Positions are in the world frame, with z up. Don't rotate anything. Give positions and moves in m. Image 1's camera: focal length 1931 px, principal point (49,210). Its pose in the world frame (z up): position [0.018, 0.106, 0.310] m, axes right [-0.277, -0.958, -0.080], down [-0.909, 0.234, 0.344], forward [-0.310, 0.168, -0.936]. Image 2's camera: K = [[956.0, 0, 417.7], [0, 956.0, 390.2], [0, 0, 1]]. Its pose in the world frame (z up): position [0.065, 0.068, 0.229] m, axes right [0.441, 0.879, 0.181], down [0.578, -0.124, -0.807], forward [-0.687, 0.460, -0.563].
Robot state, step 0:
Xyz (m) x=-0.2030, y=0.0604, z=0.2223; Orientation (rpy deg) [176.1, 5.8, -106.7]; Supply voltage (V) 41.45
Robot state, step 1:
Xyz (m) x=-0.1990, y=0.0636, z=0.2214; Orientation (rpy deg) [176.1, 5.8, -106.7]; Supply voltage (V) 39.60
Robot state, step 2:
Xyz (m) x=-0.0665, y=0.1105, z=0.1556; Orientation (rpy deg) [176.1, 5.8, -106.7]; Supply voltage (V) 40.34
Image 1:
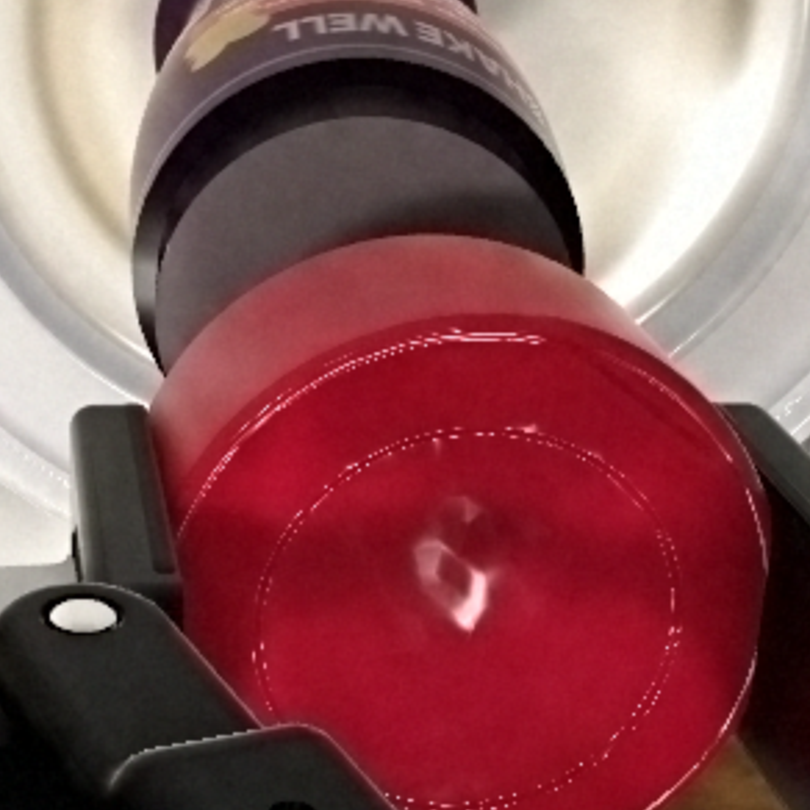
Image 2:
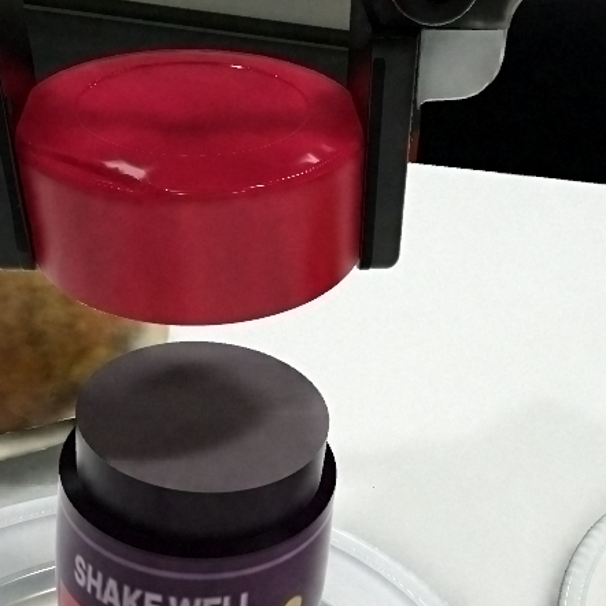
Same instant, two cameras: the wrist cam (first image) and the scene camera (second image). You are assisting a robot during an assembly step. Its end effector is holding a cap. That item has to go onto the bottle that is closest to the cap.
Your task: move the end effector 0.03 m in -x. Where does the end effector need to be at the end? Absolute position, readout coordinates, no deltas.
x=-0.0965, y=0.1105, z=0.1556
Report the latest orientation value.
[176.1, 5.8, -106.7]
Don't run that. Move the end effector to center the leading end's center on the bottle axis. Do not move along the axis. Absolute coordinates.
x=-0.0614, y=0.1112, z=0.1556
